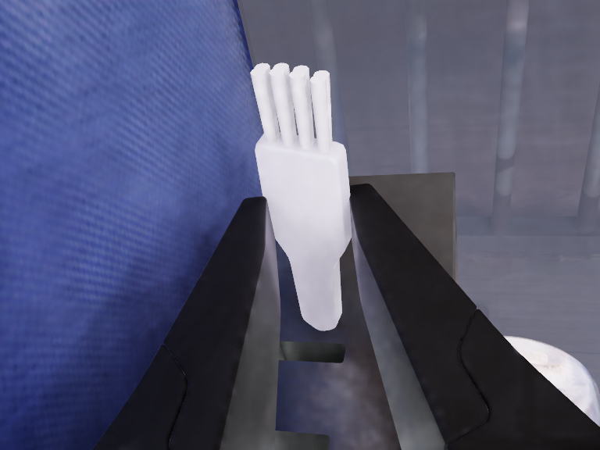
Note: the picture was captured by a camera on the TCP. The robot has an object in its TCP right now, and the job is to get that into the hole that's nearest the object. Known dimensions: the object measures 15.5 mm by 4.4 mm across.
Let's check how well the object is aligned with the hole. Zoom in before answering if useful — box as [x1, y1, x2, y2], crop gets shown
[140, 60, 510, 430]
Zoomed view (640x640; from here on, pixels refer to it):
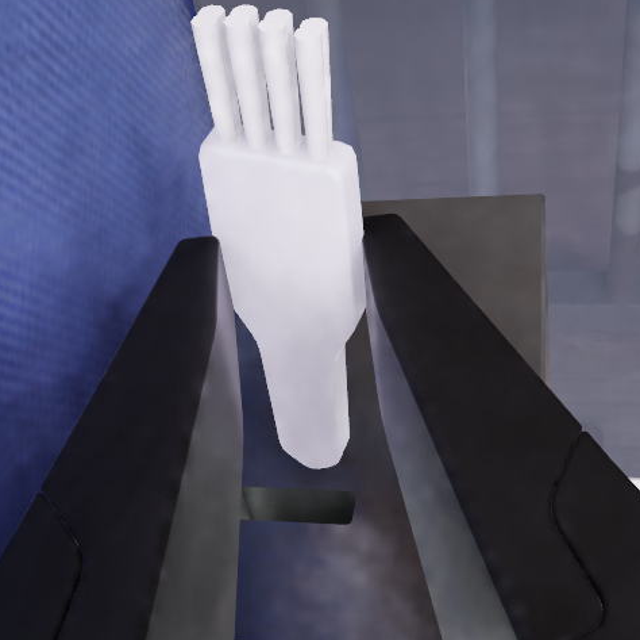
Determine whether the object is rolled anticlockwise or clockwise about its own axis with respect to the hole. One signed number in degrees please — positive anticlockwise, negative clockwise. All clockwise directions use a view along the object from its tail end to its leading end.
-12.2
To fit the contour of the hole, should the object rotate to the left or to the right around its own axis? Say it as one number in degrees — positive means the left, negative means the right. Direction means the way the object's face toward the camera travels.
-12.2
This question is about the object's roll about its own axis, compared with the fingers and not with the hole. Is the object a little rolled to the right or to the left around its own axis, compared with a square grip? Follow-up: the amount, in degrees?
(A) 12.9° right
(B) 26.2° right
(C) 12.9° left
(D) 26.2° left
D
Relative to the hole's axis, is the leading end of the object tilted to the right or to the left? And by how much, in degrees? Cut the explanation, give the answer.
left, 3.5°
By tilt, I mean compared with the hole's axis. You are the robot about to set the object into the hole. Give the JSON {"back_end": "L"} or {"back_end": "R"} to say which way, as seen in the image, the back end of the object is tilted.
{"back_end": "R"}
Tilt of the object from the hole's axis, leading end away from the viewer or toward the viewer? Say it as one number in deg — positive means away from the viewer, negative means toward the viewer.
7.3
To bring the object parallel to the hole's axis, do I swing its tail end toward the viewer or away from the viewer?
away
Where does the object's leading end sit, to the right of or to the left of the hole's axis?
right
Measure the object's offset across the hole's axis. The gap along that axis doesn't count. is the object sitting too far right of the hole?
yes
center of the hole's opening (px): (293, 505)
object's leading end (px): (317, 456)
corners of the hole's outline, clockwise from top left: (239, 486), (357, 491), (351, 525), (229, 518)
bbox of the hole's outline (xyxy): [229, 486, 357, 525]
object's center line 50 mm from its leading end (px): (274, 139)
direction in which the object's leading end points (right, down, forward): [0.11, 0.70, 0.71]
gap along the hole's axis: 0.9 cm
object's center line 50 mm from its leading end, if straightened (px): (230, 111)
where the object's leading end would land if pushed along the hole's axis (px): (328, 500)
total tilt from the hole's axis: 8.1°
